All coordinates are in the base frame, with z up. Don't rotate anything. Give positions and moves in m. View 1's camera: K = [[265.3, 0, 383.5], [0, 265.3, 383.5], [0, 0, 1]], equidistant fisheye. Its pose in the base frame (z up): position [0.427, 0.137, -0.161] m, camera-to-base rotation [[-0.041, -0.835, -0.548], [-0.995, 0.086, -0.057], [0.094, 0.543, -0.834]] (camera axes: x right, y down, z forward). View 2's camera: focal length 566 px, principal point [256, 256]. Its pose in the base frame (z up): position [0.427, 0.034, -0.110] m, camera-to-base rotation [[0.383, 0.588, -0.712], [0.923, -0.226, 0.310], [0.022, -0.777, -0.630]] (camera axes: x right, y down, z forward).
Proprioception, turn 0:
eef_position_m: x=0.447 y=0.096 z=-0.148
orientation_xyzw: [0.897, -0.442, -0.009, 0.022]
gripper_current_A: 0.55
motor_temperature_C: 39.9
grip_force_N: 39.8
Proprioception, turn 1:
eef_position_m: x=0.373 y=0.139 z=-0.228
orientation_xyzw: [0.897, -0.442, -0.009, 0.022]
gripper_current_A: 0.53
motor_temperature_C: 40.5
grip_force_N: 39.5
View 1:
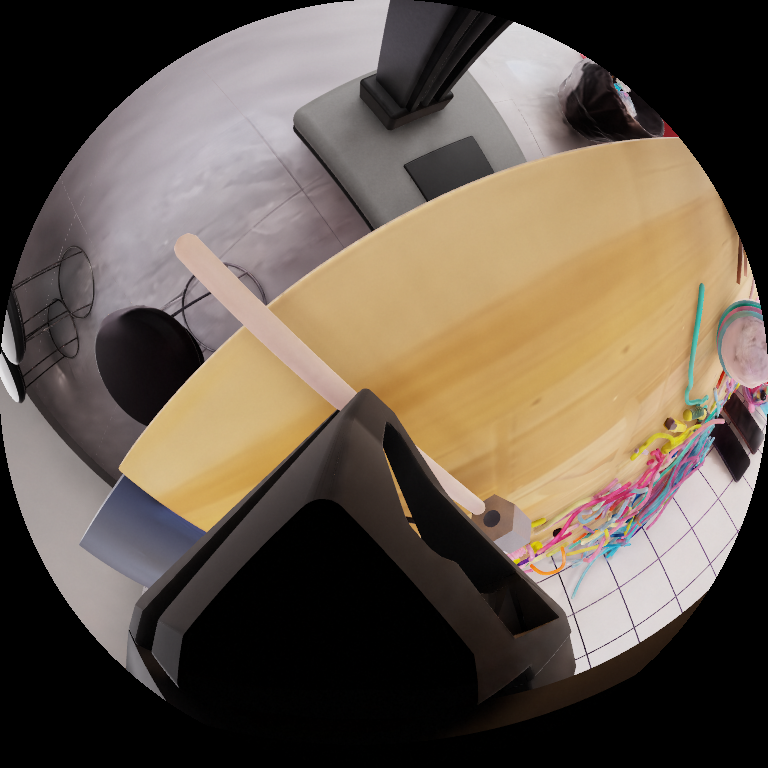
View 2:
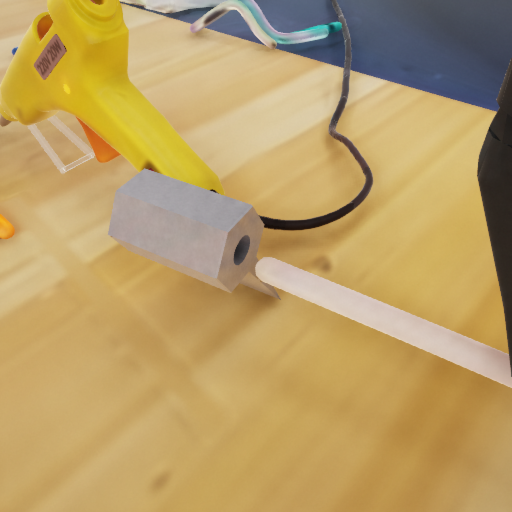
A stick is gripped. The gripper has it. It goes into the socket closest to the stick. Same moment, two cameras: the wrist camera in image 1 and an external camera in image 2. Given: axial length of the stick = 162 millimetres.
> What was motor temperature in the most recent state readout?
40.5 C

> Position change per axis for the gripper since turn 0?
x=-0.074 y=0.043 z=-0.080

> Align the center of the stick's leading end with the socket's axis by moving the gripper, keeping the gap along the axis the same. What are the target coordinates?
x=0.375 y=0.137 z=-0.222
